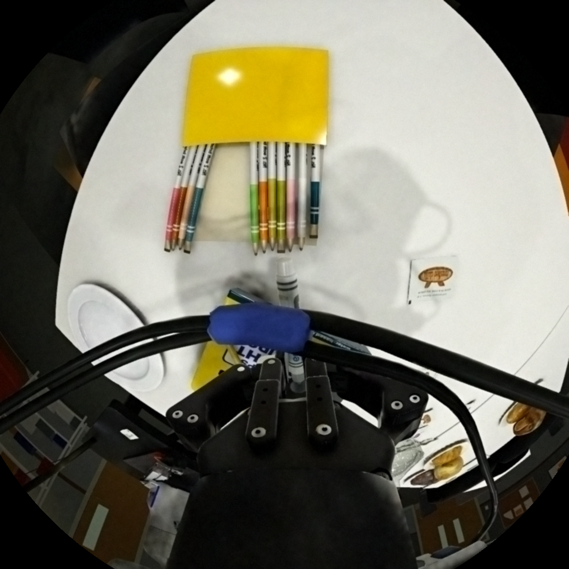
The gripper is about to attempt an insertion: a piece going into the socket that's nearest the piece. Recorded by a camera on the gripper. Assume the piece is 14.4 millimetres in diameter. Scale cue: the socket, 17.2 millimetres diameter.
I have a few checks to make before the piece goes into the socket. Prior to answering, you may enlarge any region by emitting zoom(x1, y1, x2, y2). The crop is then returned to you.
zoom(240, 340, 340, 440)
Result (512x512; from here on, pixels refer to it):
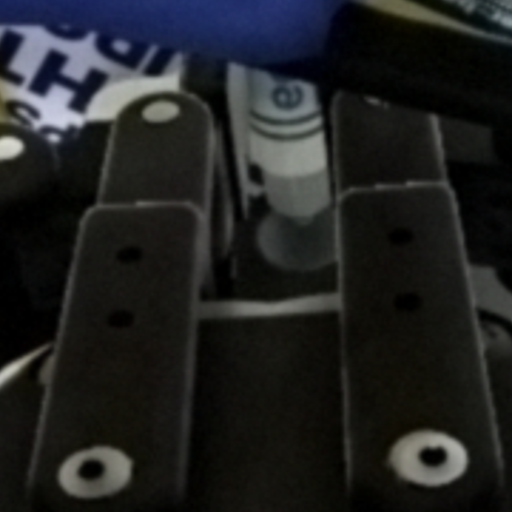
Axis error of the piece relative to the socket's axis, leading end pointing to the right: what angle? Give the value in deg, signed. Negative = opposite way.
-8
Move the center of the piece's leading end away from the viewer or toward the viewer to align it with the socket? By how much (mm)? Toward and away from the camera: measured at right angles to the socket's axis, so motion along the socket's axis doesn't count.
toward, 0.7 mm
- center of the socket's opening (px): (306, 229)
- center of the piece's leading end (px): (304, 222)
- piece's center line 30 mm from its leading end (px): (288, 95)
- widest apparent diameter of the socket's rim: 99 px
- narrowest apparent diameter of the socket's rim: 71 px
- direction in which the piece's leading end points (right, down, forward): [0.12, 0.92, 0.38]
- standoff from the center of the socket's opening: 1.3 mm
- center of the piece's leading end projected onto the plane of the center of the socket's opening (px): (306, 227)
